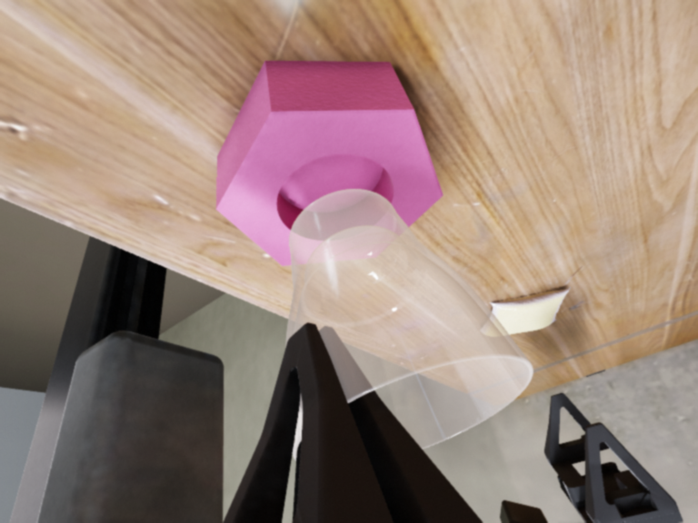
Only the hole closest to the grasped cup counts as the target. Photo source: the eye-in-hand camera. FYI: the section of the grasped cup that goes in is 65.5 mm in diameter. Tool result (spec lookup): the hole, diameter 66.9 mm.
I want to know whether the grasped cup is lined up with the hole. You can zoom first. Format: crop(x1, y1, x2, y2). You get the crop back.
crop(160, 93, 590, 523)
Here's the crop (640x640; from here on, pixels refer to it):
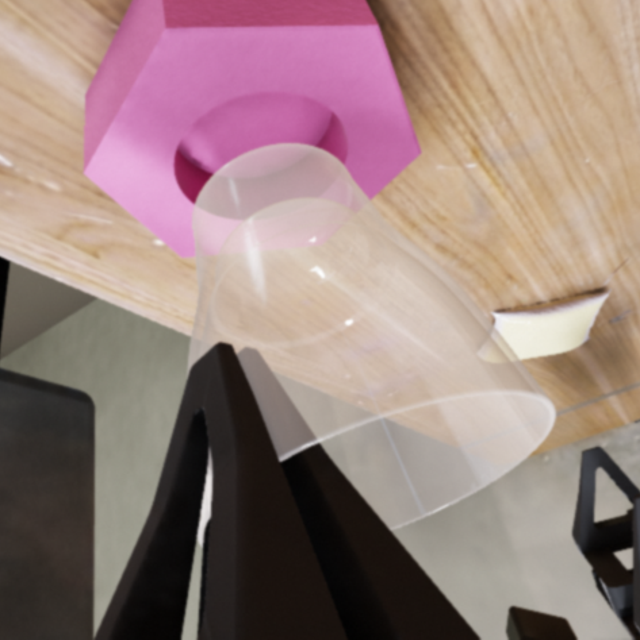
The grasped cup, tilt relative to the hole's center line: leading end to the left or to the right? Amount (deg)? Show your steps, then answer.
Leading end at (272, 206)
50 mm back along its center line: (313, 312)
If it were straight, that would be at (299, 322)
The difference has a component of 15.2 px to the right
At about 3.14 px/mm, that's 15.2 / 3.14 = 4.8 mm
Its rear end leans asin(4.8 / 50) = 6° that way, so its leading end points to the left
Answer: left, 6°
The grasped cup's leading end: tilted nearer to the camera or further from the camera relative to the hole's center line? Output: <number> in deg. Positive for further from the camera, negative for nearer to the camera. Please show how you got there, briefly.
If it were straight, the grasped cup would be seen about 50° from end-on
It's seen about 46° from end-on
Its rear end leans 50 - 46 = 4° nearer to the camera, so its leading end points further from the camera
Answer: 4
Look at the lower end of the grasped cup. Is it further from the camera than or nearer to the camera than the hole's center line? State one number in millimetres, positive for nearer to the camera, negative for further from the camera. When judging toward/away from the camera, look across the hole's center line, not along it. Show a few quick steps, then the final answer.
Leading end at (272, 206), hole at (262, 163)
Gap along the axis ≈ 16.9 mm
Pushed straight in, it lands at (264, 173)
Its miss has a component of 10.3 px further from the camera
Scale that way ≈ 1.81 px/mm
Offset = 10.3 / 1.81 = 5.7 mm
Answer: -5.7
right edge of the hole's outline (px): (348, 143)
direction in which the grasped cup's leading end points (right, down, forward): [-0.27, -0.72, 0.64]
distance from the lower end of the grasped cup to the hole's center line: 5.7 mm
